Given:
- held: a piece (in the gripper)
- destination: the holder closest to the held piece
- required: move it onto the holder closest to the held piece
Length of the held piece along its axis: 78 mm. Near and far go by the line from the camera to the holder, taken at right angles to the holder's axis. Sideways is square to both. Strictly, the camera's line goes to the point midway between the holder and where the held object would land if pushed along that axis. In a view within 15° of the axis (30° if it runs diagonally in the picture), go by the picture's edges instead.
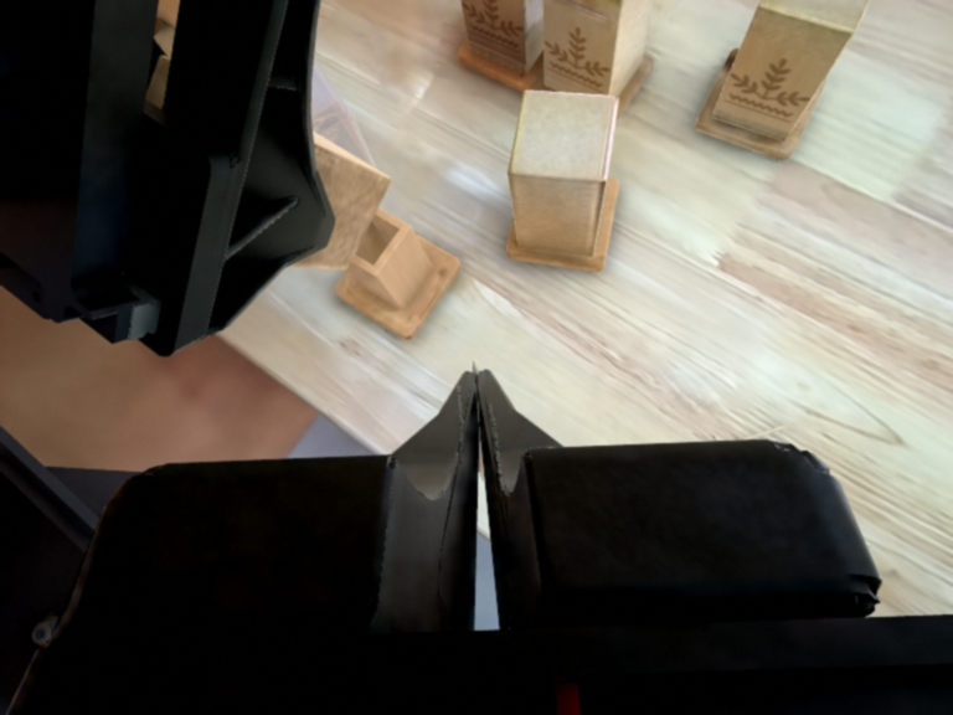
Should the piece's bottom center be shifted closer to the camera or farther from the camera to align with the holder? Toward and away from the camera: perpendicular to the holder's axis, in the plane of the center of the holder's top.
Farther

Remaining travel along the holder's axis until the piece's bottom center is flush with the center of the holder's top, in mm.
41.2 mm

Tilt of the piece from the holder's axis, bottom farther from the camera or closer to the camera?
Farther

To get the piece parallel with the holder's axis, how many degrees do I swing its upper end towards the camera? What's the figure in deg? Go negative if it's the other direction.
-11

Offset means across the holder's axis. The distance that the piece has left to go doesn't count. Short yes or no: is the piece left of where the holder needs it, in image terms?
Yes

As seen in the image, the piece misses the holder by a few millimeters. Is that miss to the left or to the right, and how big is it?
To the left, 4.9 mm

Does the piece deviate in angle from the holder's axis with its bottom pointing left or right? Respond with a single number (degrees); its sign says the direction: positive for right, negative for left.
+19

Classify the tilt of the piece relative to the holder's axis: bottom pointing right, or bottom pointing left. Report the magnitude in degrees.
19° right

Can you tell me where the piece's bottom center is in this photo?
(329, 201)

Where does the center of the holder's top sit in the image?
(368, 236)

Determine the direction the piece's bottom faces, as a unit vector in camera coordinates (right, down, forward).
[0.27, -0.11, 0.96]

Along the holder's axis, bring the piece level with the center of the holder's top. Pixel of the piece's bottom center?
(361, 243)

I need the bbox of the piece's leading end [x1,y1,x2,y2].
[269, 129, 393, 271]

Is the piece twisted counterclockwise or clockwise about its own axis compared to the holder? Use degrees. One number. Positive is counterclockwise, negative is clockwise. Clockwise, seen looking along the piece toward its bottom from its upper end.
0

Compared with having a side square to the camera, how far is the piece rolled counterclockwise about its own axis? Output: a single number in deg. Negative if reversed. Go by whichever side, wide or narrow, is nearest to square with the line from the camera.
-14
